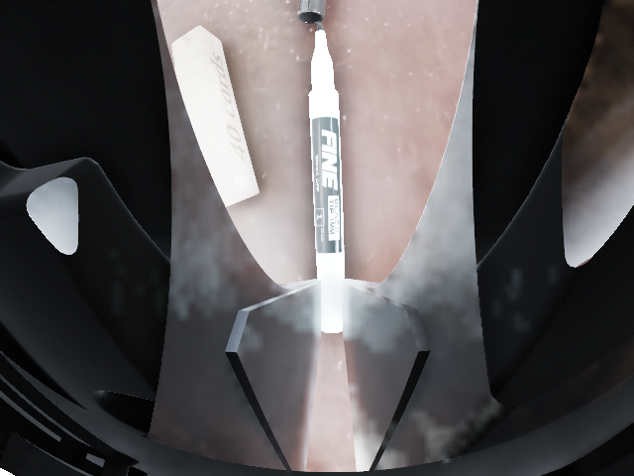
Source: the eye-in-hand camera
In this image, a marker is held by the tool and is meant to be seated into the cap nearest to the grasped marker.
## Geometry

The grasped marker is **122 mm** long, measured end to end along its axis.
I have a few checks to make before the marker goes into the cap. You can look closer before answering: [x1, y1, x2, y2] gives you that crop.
[260, 0, 360, 100]
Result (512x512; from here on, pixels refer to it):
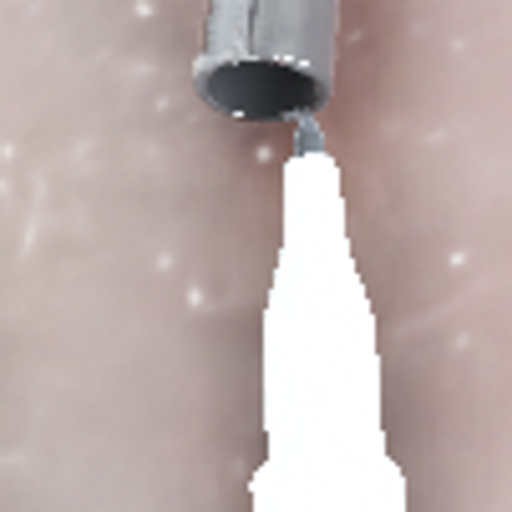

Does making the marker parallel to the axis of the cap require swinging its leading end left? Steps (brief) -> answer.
Leading end at (307, 116)
30 mm back along its center line: (325, 436)
If it were straight, that would be at (273, 445)
The difference has a component of 50.1 px right
At about 13.41 px/mm, that's 50.1 / 13.41 = 3.7 mm
Its back end leans asin(3.7 / 30) = 7° that way, so its leading end points left
Final answer: No

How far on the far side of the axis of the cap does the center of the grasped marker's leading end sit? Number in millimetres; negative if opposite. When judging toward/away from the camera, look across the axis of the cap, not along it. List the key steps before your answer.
Leading end at (307, 116), cap at (261, 91)
Gap along the axis ≈ 2.3 mm
Pushed straight in, it lands at (310, 93)
Its miss has a component of 2.1 px to the near side
Scale that way ≈ 6.12 px/mm
Offset = 2.1 / 6.12 = 0.3 mm
Final answer: -0.3

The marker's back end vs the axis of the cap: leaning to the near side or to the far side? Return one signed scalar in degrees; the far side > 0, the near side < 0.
-5
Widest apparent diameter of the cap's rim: 112 px
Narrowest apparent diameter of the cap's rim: 55 px
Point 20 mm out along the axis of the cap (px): (237, 300)
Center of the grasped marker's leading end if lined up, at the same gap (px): (258, 113)
